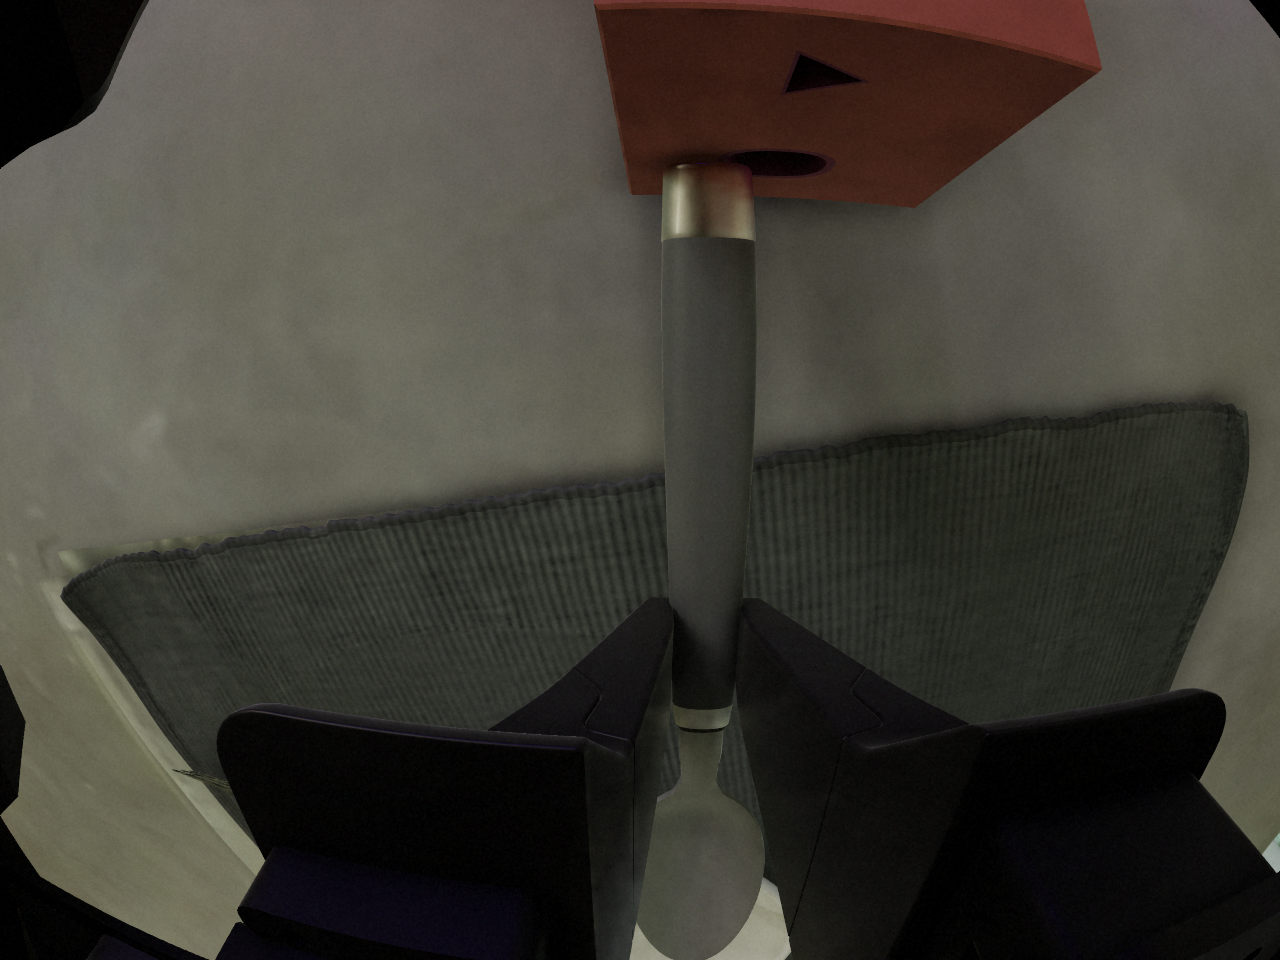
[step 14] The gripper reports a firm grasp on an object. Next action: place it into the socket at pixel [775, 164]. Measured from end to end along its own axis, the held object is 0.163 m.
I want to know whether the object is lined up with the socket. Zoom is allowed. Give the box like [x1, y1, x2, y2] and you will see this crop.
[510, 60, 910, 460]
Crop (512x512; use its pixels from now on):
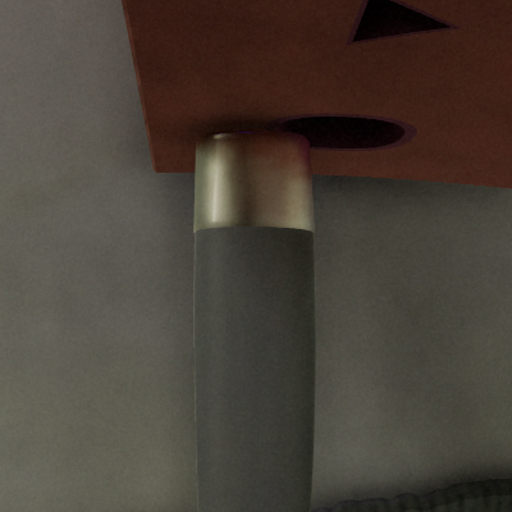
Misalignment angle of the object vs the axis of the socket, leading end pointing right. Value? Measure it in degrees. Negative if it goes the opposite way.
0.5
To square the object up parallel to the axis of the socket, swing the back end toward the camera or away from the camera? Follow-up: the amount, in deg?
toward, 4.4 degrees
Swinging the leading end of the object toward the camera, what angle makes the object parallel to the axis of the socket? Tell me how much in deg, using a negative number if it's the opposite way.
-4.4
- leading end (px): [252, 137]
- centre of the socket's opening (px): [339, 133]
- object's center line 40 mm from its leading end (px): [254, 451]
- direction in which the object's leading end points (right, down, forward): [-0.01, -0.98, -0.20]
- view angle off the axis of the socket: 69.0 degrees
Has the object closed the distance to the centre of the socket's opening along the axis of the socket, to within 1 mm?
yes
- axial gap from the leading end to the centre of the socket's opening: 1 mm
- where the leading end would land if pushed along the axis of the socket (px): [252, 132]
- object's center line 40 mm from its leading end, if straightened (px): [255, 453]
